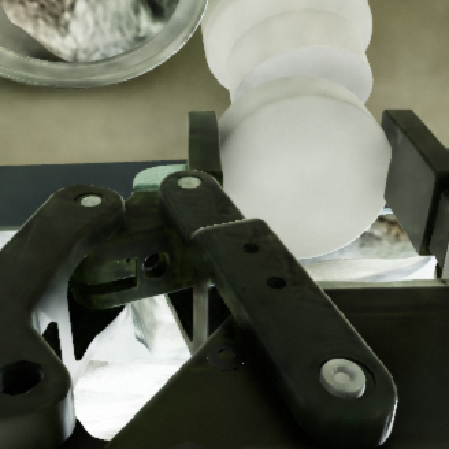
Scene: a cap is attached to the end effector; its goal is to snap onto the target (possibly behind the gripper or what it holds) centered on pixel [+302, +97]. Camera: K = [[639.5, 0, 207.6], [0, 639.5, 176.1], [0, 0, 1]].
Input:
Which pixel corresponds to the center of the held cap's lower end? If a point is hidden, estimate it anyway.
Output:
(292, 157)
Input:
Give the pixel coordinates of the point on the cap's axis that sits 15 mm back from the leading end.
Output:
(302, 182)
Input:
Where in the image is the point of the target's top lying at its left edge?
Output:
(233, 115)
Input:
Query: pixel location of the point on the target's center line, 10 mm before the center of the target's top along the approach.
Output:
(309, 124)
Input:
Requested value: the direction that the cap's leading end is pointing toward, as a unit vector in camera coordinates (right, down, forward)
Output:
[-0.05, -0.45, 0.89]
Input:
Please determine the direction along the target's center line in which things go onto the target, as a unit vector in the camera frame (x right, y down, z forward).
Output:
[-0.11, -0.83, 0.55]
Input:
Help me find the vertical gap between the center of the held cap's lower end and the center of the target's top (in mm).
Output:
19.6 mm
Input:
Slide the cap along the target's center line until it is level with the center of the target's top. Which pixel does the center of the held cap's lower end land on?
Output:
(280, 103)
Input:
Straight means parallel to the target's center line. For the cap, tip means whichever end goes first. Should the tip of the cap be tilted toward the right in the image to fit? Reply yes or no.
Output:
yes
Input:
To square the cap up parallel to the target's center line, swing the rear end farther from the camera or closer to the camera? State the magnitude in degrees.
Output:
Farther, 29.2 degrees
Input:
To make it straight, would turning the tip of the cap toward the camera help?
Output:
Yes
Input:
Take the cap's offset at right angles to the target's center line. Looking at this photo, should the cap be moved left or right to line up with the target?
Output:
It should be moved right.
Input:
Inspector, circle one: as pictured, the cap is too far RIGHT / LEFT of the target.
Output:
Left
